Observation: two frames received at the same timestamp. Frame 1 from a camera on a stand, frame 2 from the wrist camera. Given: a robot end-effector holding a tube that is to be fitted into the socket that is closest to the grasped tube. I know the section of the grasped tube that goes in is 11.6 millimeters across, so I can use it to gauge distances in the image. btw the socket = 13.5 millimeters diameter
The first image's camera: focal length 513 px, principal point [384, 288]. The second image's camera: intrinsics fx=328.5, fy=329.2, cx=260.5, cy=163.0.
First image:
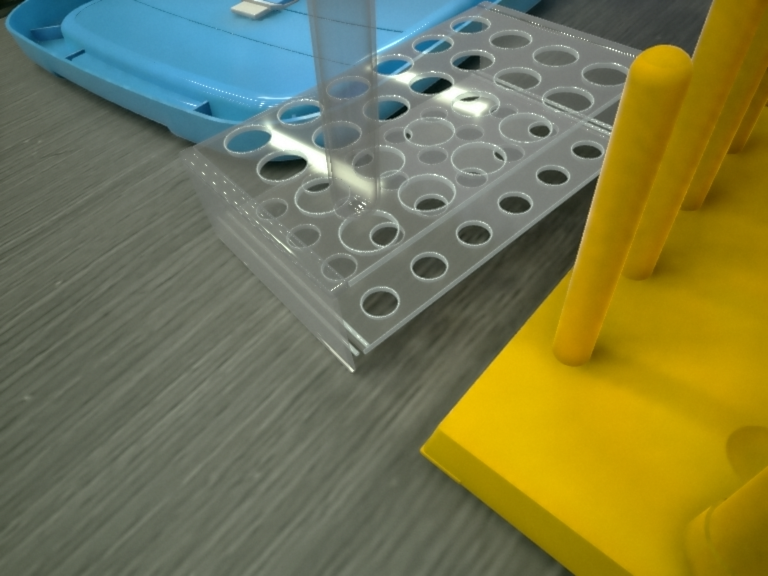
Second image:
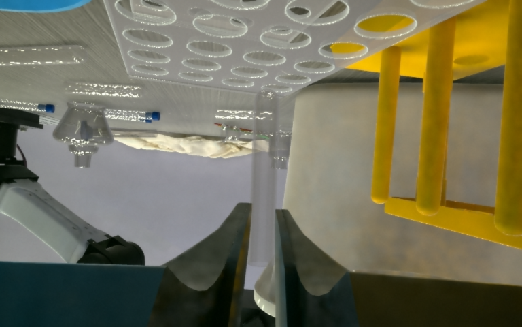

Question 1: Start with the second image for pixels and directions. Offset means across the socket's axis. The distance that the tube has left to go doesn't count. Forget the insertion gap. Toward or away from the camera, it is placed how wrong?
Too much toward the camera
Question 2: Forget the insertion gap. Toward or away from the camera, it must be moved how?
Away from the camera
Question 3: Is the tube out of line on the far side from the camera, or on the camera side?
On the camera side, 2 mm.
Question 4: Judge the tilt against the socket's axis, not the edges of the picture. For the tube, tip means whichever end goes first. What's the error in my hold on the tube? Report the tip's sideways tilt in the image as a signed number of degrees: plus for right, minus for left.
-2°
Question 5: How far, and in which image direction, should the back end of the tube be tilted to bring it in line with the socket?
2° to the left
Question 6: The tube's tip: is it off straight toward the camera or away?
Away, by 5°.
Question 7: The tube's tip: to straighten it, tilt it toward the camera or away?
Toward, by 5°.
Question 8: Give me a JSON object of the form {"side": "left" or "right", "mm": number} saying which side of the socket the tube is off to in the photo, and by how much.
{"side": "left", "mm": 4}
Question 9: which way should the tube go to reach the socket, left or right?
right
